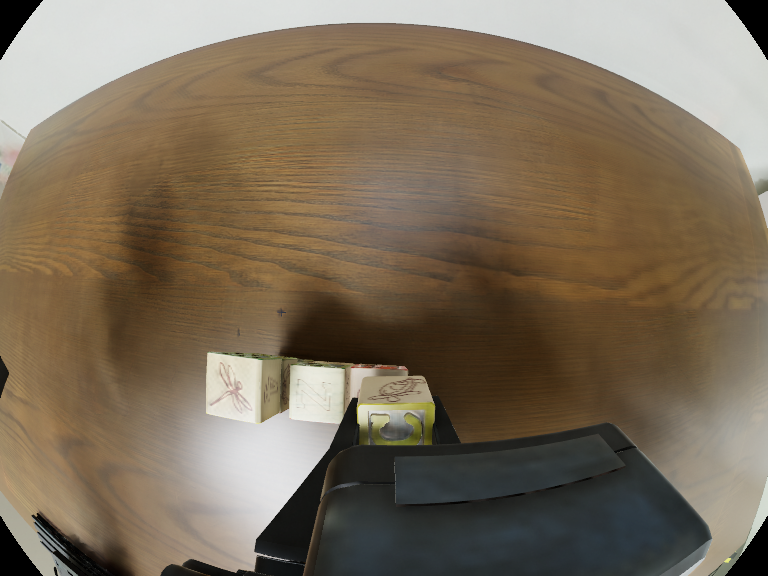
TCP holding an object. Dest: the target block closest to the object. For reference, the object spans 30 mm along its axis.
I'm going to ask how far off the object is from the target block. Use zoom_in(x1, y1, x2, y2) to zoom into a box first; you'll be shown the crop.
zoom_in(340, 350, 480, 490)
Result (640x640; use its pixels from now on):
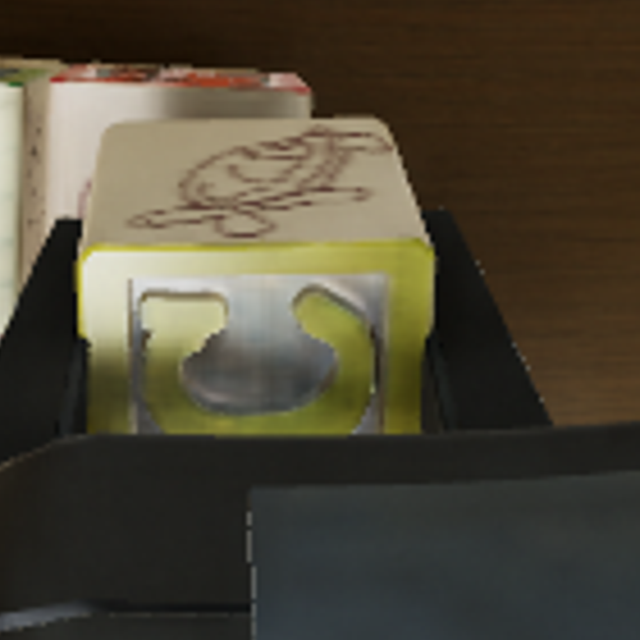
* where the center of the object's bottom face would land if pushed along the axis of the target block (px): (243, 233)
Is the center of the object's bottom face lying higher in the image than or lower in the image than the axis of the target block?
lower
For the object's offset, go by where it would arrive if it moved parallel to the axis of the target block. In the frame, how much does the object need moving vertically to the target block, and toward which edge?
2.0 mm, toward the top edge
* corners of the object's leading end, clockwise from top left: (98, 118), (391, 114), (382, 364), (107, 369)
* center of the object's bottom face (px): (245, 248)
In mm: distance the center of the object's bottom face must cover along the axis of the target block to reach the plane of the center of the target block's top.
Unclear when looking along the axis: roughly 3 to 20 mm. A look from the side would settle it.
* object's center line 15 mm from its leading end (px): (250, 315)
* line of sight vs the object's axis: 26°
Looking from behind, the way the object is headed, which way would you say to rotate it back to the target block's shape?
Clockwise.
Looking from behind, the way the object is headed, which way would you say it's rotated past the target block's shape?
Counterclockwise.
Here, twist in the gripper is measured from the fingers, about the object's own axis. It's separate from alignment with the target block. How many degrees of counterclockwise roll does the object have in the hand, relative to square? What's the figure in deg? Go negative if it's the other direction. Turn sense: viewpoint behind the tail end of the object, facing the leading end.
1
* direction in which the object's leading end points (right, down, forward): [0.00, -0.07, 1.00]
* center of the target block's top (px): (174, 215)
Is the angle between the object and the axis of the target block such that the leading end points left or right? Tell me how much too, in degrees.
0°
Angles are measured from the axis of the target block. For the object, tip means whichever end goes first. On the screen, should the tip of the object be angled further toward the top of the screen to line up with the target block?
No
